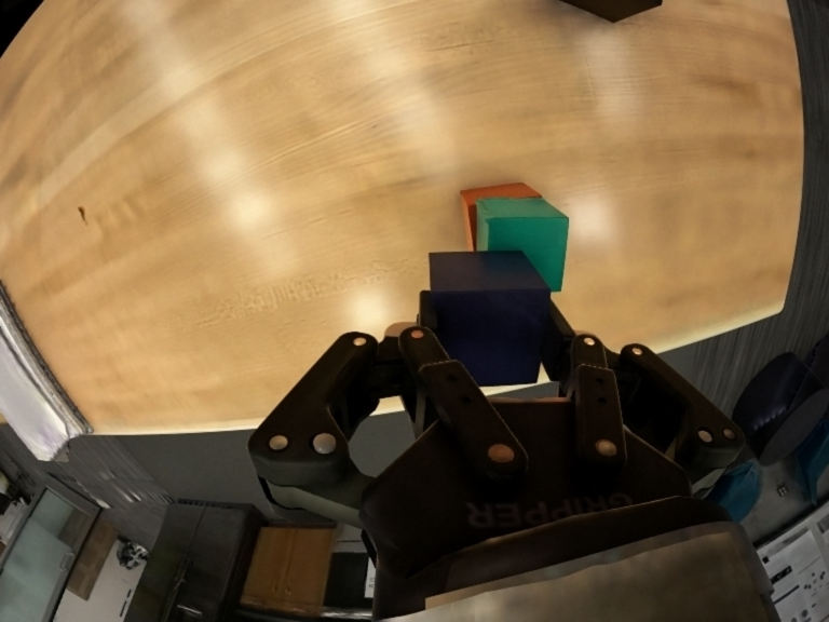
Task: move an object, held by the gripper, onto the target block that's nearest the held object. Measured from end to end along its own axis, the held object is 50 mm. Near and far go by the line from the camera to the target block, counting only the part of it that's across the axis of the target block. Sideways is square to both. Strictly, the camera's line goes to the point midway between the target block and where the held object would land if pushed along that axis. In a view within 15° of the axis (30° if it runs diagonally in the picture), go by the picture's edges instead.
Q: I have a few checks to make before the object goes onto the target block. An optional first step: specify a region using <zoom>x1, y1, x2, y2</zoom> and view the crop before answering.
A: <zoom>310, 120, 650, 460</zoom>
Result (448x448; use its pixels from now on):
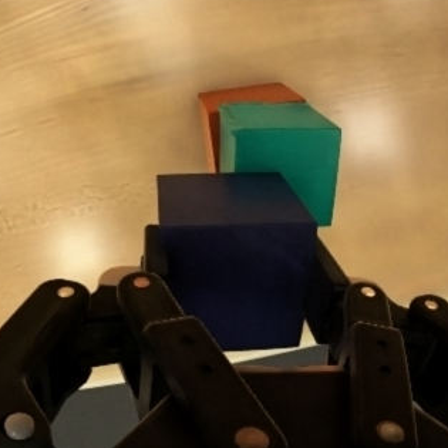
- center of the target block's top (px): (285, 180)
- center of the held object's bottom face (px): (218, 228)
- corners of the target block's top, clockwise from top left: (230, 128), (342, 127), (332, 227), (229, 231)
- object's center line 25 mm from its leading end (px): (226, 257)
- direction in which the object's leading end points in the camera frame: [0.02, -0.47, 0.88]
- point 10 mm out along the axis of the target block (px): (291, 189)
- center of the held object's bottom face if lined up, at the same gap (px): (286, 182)
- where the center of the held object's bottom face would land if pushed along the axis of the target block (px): (217, 226)
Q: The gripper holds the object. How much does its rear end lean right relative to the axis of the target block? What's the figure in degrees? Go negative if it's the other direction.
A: 1
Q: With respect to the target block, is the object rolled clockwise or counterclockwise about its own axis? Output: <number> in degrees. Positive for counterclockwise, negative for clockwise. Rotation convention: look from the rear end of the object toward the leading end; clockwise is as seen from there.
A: -1
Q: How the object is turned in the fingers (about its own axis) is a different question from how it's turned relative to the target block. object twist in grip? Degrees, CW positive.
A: -6°
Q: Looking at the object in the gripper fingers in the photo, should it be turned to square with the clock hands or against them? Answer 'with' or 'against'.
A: with
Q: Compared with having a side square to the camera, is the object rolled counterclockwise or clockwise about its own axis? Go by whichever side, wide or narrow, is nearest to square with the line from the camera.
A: clockwise
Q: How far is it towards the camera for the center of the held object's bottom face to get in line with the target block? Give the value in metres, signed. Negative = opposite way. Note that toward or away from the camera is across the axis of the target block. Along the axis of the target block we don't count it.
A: 0.006
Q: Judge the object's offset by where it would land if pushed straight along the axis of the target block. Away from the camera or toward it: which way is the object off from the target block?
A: away
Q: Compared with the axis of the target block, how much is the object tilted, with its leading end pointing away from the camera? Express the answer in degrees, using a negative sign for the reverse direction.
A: 1
